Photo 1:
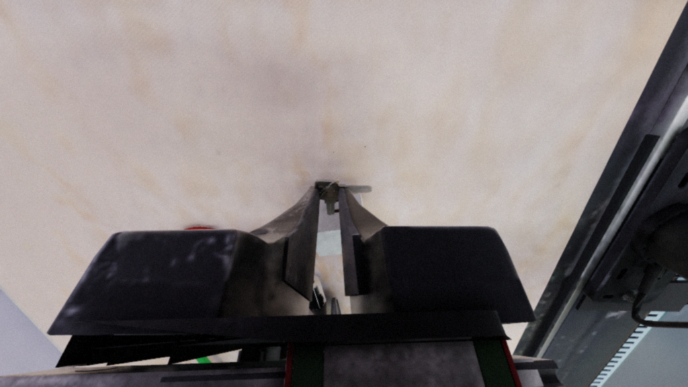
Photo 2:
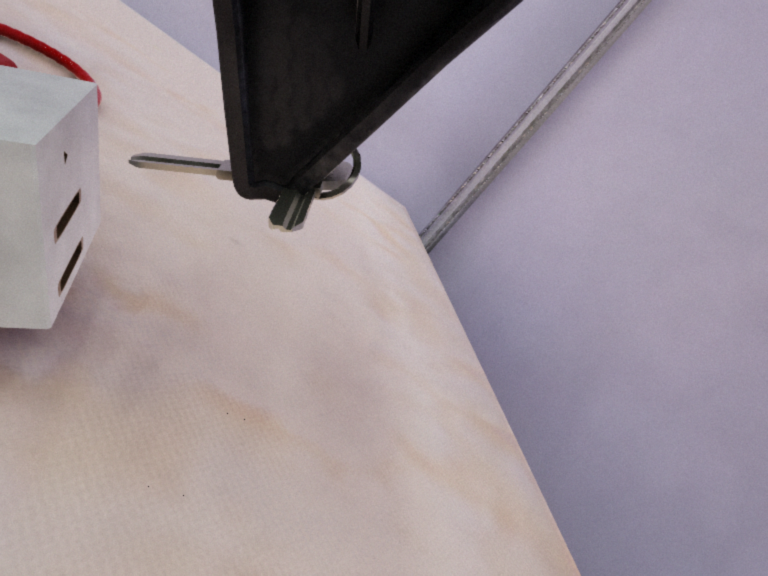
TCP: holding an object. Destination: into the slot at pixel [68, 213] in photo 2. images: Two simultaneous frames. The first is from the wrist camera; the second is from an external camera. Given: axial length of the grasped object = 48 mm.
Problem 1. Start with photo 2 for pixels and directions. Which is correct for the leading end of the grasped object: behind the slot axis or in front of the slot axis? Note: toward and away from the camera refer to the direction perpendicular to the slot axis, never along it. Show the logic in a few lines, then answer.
Photo 2: leading end at (131, 159), slot at (68, 213)
Photo 1: leading end at (330, 214), slot at (342, 210)
Let g be the gap along the axis, d the offset away from photo 2's camera, and s the offset downward in photo 2
s ≈ -12.5 mm
In photo 2 it looks 10.5 mm out along the axis: 0.98 g + 0.21 d + 0.01 s = 10.5
In photo 1 it looks -9.8 mm across the axis (right is positive): -0.82 d + 0.58 s = -9.8
Solving: g = 10.2 mm, d = 3.1 mm
Answer: behind
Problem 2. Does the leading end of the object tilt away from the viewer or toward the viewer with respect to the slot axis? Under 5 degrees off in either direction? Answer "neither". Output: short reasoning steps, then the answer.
If it were straight, the object would be seen about 83° from end-on
It's seen about 70° from end-on
Its back end leans 83 - 70 = 13° toward the viewer, so its leading end points away from the viewer
Answer: away
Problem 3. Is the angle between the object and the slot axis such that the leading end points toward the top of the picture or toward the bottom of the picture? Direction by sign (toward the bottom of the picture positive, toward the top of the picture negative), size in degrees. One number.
2
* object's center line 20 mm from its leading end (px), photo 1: (330, 200)
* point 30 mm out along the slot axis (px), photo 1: (334, 187)
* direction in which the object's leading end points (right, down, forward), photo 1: [-0.03, 0.56, 0.83]
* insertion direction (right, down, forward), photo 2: [-0.94, -0.07, -0.34]
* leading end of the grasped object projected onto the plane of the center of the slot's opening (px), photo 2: (75, 151)
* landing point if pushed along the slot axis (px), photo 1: (333, 221)
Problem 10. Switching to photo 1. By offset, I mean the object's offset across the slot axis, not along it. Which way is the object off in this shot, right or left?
It's off to the left.
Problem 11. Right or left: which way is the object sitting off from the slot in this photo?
left
